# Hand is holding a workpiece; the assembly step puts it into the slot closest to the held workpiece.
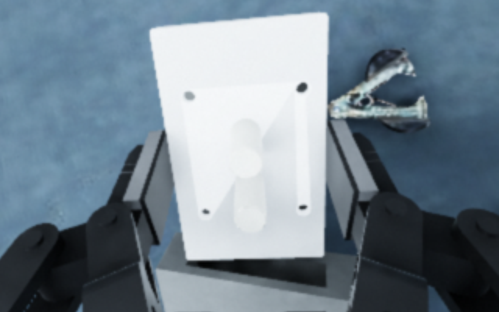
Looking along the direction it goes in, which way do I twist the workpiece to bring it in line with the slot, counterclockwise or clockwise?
Twist it 12° clockwise.

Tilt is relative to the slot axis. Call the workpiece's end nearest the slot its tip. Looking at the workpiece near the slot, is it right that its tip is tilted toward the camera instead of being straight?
Yes

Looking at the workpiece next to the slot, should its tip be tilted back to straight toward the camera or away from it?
Its tip should be tilted back away from the camera.

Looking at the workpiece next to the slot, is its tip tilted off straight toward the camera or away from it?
Its tip is tilted off toward the camera.

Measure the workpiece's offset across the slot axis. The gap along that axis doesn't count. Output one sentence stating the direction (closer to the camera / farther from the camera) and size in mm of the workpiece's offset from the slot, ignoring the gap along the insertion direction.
The workpiece is 3.8 mm farther from the camera.

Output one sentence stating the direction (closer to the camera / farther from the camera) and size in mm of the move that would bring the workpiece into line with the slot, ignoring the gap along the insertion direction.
Move it 3.8 mm closer to the camera.

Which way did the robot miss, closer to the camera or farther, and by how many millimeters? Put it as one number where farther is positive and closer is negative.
+3.8 mm
